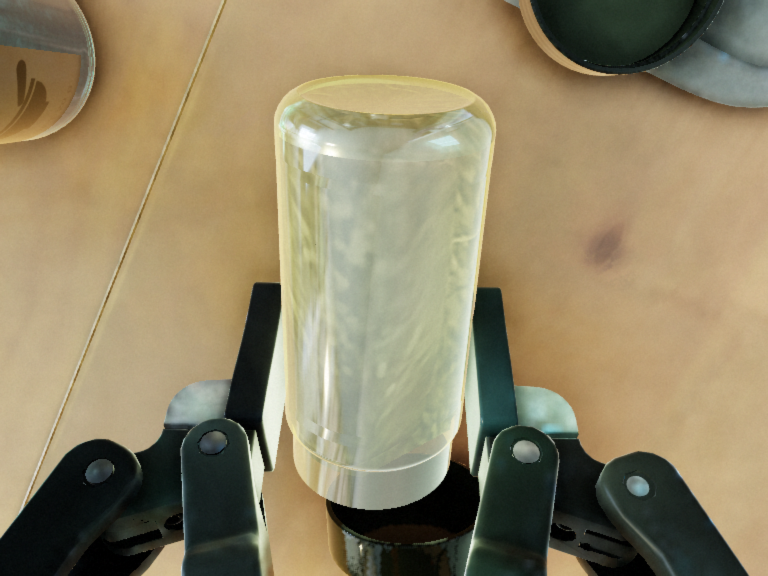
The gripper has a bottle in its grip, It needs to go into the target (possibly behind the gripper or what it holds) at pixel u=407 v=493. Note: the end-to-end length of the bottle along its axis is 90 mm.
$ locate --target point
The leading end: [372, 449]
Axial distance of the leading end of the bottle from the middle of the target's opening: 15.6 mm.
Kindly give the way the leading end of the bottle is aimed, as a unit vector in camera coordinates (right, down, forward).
[-0.04, 0.88, 0.48]
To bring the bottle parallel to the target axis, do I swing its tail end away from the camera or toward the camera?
Away
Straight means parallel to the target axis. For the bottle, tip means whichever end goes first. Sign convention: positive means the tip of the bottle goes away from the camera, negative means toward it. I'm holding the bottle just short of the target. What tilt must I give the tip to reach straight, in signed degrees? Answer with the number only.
-13
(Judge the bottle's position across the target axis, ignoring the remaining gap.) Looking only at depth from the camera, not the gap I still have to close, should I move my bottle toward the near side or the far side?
Toward the far side.
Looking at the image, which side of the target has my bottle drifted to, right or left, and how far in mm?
Left, 8.9 mm
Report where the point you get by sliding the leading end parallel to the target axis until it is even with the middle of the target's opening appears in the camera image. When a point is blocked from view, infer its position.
[374, 503]
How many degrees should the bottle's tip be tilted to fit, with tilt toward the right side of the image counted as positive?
4°
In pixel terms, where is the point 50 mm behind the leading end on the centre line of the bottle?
[379, 275]
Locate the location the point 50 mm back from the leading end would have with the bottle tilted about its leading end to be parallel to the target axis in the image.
[364, 259]
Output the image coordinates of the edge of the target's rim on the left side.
[329, 496]
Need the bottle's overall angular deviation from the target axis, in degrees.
13°
